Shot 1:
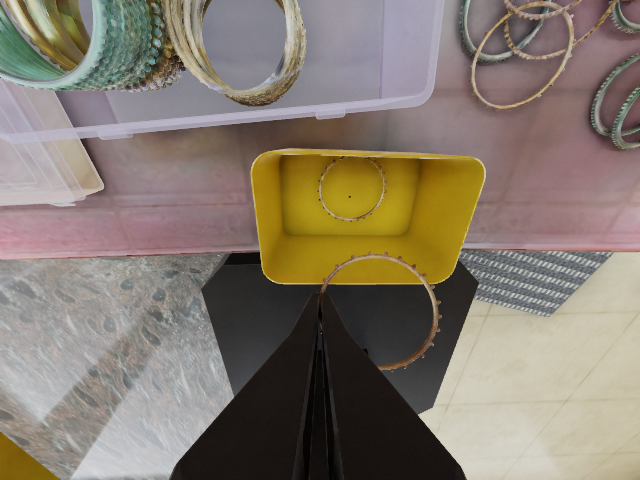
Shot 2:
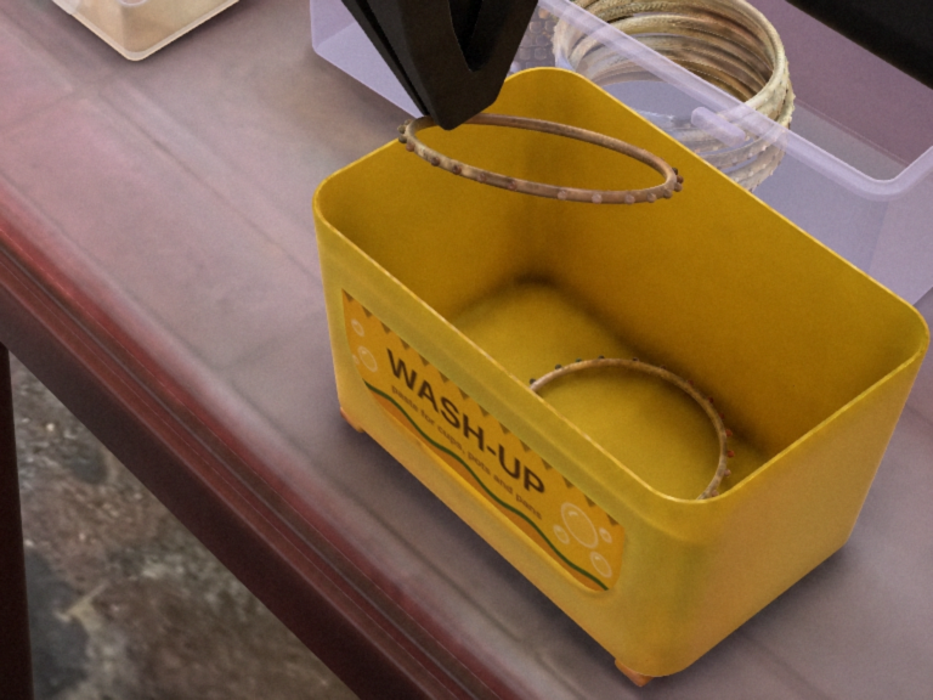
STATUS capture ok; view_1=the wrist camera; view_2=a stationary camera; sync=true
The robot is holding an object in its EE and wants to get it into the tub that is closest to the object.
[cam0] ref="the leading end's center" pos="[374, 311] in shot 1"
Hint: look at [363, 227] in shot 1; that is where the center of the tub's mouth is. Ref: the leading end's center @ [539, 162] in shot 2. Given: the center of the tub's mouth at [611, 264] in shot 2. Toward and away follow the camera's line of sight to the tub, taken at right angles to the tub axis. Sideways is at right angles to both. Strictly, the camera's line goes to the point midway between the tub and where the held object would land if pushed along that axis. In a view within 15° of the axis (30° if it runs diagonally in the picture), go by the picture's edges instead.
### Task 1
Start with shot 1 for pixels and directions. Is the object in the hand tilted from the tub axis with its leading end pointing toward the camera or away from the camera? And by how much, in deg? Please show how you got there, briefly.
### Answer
If it were straight, the object would be seen about 46° from end-on
It's seen about 20° from end-on
Its rear end leans 46 - 20 = 26° toward the camera, so its leading end points away from the camera
So: away, 26°

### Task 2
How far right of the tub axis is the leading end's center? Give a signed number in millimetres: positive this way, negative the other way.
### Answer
-10.7

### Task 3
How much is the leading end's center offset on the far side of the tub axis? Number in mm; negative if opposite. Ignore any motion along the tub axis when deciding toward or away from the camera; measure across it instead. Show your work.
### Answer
Shot 1: leading end at [374, 311], tub at [363, 227]
Shot 2: leading end at [539, 162], tub at [611, 264]
Let g be the gap along the axis, d the offset away from shot 1's camera, and s the offset to the right in shot 1
s ≈ -10.7 mm
In shot 1 it looks 38.1 mm out along the axis: 0.45 g + 0.89 d + 0.08 s = 38.1
In shot 2 it looks 18.7 mm out along the axis: 0.73 g - 0.65 d - 0.19 s = 18.7
Solving: g = 42.6 mm, d = 22.2 mm
So: +22.2

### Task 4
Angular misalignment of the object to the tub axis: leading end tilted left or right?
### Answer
right
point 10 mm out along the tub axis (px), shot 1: [367, 234]
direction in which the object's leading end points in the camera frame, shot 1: [0.19, -0.05, 0.98]
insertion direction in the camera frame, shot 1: [-0.02, -0.45, 0.89]
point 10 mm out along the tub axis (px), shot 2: [615, 230]
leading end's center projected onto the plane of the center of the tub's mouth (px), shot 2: [528, 313]
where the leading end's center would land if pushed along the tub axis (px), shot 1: [359, 262]

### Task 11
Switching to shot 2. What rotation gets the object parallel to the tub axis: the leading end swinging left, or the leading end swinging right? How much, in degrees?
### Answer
right, 6°

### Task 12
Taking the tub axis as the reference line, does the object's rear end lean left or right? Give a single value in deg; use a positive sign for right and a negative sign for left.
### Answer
+6
